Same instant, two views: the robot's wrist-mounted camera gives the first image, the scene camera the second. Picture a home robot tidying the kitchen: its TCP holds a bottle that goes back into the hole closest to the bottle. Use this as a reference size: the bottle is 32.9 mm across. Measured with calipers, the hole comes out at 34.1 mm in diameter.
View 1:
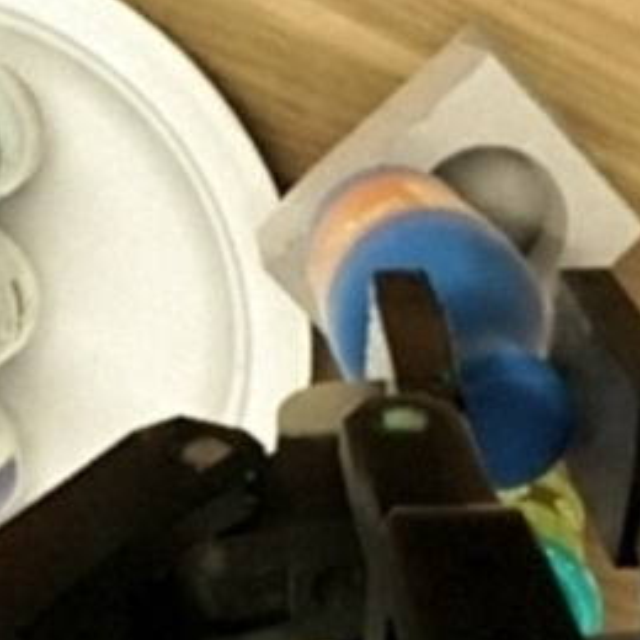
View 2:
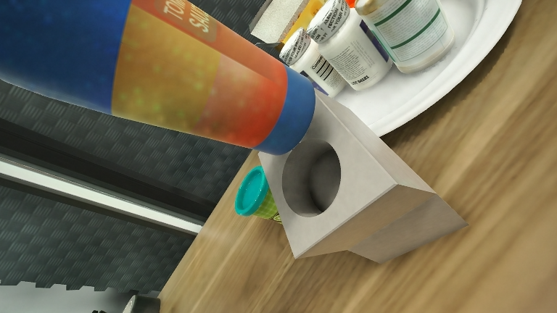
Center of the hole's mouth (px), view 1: (488, 226)
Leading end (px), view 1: (388, 248)
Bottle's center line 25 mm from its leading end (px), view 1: (407, 275)
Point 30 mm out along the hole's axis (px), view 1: (520, 258)
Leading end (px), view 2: (286, 116)
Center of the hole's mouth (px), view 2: (306, 176)
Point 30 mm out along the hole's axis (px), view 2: (245, 165)
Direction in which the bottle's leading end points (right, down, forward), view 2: [0.77, 0.19, 0.60]
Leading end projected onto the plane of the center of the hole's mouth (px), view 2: (311, 126)
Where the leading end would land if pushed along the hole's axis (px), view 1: (379, 233)

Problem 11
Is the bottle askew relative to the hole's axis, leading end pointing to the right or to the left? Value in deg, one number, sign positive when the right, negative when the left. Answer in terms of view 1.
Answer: 0

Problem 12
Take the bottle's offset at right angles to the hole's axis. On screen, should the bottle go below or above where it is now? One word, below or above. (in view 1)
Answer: above

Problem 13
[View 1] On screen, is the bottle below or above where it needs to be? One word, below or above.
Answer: below

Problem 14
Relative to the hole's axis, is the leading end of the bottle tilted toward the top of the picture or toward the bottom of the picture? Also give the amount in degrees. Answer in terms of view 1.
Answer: 1° down

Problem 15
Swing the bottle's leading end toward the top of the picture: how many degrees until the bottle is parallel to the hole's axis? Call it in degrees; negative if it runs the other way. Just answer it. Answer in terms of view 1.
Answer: +1

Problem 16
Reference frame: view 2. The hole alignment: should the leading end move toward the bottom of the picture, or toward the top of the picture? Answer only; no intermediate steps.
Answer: Down

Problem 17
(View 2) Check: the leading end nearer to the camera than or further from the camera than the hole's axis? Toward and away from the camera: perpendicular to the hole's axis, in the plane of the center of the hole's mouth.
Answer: Further
